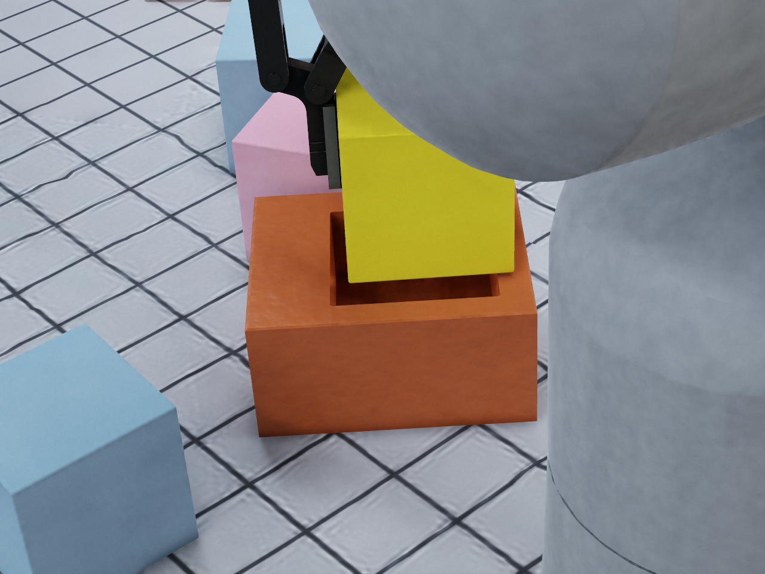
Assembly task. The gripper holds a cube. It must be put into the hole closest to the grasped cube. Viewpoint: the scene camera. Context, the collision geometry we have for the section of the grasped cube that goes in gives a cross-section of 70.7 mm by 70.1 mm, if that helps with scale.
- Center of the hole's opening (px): [411, 252]
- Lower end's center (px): [425, 233]
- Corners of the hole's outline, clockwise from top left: [330, 212], [487, 202], [500, 296], [329, 306]
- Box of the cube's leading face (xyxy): [343, 185, 514, 284]
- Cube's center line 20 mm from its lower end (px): [424, 194]
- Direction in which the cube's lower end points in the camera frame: [0.05, 0.81, 0.59]
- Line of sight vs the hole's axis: 55°
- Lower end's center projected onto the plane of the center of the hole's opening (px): [425, 234]
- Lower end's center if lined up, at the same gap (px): [411, 250]
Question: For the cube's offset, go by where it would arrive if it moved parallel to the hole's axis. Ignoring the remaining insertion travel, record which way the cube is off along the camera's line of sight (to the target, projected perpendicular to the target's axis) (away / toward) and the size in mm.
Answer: Away, 13 mm
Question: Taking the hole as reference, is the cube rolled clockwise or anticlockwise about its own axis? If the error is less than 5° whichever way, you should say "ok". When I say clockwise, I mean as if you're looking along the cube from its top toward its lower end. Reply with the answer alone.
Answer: ok
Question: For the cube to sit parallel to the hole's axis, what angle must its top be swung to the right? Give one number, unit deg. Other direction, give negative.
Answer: 0
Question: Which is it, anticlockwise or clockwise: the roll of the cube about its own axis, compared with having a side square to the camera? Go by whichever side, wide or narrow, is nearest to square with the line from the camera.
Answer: Anticlockwise
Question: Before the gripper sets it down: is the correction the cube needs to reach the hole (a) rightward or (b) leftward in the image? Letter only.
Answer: b
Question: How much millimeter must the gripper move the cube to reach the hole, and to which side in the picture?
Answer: 7 mm to the left
